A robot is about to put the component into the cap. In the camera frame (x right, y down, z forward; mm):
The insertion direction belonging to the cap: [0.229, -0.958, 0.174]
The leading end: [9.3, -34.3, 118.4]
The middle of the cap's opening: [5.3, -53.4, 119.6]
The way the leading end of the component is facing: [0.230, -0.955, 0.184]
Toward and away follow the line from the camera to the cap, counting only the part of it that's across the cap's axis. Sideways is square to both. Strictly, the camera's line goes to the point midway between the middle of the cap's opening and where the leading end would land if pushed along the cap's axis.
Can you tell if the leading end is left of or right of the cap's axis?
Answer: Right

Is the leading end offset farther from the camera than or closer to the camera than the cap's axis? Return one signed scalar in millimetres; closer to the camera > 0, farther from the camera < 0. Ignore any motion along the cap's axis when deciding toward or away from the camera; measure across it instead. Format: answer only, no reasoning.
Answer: -1.7

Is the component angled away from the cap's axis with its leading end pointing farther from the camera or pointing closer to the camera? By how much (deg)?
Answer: Farther, 0.6°
